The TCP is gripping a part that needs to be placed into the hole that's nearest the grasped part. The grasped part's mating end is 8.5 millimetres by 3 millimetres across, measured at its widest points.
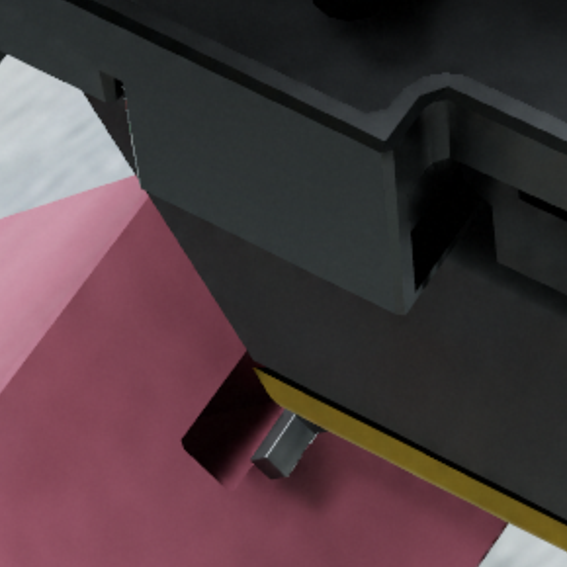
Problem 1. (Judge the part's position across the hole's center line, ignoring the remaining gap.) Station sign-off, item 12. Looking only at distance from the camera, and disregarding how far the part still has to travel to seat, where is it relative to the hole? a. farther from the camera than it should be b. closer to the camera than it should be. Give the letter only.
a
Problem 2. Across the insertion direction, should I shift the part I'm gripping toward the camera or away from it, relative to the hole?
I should shift it toward the camera.
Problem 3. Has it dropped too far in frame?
Yes
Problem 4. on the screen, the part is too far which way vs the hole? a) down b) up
a
